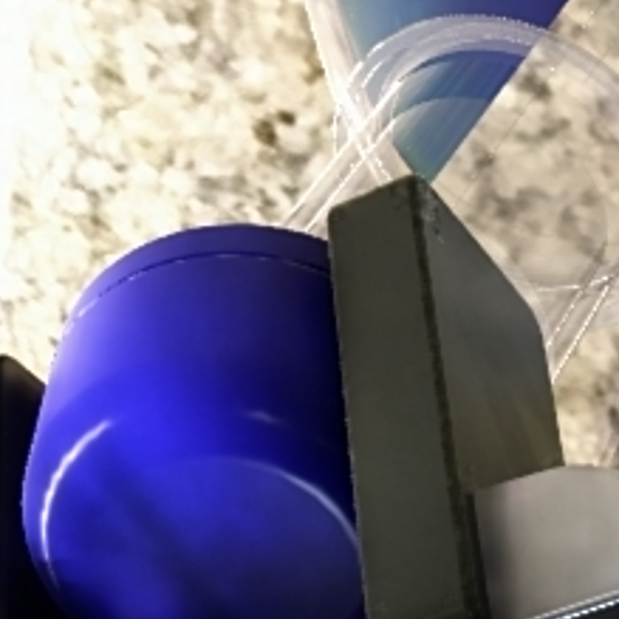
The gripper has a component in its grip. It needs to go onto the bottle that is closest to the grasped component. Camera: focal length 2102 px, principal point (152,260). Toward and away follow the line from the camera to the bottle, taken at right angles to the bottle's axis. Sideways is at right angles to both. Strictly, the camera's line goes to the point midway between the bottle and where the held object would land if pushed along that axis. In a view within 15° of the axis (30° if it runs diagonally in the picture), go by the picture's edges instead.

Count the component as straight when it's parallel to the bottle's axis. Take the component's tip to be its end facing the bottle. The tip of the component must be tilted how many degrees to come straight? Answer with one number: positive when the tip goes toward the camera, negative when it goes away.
+15°
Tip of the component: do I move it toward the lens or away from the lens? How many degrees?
Toward the lens, 15°
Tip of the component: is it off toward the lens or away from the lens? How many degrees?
Away from the lens, 15°
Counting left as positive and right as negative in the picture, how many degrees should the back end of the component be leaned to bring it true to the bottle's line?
17°
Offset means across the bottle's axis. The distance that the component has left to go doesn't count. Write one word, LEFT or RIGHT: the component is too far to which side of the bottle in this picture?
LEFT
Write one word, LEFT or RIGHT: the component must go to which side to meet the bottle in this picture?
RIGHT
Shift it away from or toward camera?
Toward
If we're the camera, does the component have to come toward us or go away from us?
toward us
